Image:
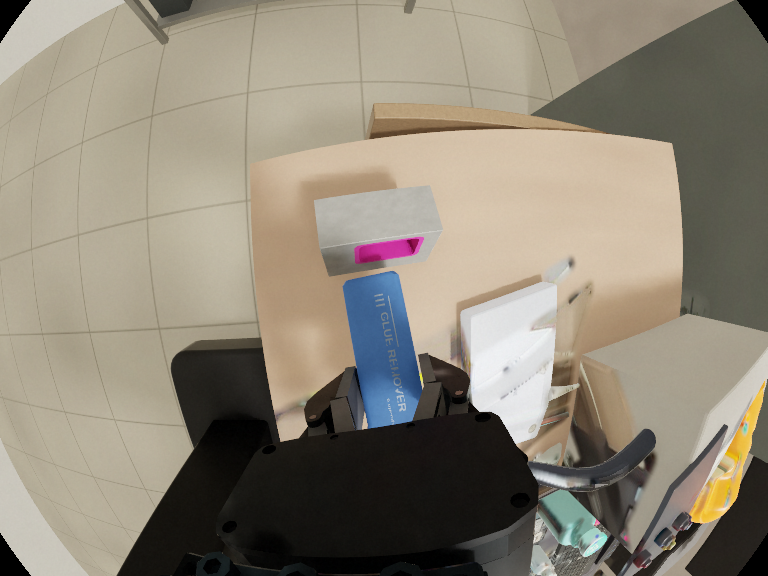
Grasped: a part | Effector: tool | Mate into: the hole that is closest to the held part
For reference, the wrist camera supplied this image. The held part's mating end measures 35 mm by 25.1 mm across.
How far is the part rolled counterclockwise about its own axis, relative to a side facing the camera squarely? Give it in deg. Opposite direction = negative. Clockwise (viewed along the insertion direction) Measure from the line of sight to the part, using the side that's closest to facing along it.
5
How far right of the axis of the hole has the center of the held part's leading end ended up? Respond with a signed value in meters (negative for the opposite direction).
-0.014
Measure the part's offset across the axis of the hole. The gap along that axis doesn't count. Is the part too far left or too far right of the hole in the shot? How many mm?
Left, 14 mm
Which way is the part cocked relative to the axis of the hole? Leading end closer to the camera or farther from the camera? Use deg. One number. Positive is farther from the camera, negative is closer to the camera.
-1
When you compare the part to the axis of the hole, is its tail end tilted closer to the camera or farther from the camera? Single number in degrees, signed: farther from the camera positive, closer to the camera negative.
1
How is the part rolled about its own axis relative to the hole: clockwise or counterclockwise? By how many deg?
counterclockwise, 10°
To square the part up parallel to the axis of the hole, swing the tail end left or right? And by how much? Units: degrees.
0°
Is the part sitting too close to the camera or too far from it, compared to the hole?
Too far
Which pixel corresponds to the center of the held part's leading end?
(371, 279)
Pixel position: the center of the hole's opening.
(388, 250)
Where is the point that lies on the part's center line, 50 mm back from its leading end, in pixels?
(386, 358)
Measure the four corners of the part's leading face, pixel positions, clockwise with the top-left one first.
(342, 280), (396, 269), (398, 279), (350, 289)
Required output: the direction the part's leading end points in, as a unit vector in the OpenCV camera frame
[-0.19, -0.95, 0.24]
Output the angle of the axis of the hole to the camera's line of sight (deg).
69°
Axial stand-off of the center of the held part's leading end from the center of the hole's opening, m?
0.015 m
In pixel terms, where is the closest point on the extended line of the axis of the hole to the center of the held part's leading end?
(393, 273)
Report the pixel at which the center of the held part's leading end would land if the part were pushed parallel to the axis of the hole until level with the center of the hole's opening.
(367, 257)
